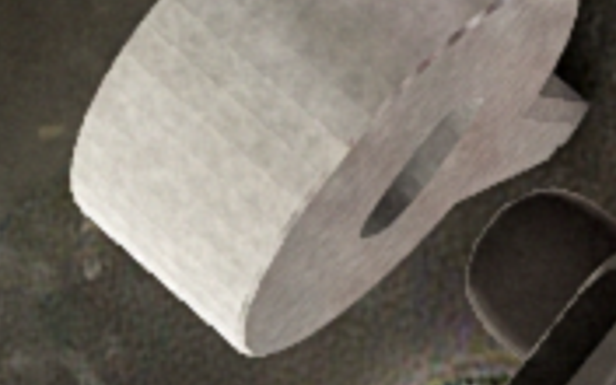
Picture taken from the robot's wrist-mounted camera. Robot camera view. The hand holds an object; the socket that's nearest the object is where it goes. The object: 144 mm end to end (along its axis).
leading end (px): (492, 224)
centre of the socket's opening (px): (421, 168)
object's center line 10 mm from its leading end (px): (557, 280)
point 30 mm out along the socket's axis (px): (612, 330)
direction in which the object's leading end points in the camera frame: [-0.76, -0.63, 0.14]
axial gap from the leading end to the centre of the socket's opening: 11.8 mm
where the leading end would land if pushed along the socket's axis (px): (416, 159)
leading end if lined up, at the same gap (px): (495, 231)

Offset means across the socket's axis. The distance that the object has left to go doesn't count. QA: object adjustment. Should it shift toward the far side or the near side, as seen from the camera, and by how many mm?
Far side, 4.5 mm

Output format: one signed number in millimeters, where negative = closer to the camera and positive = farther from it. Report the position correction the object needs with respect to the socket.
4.5
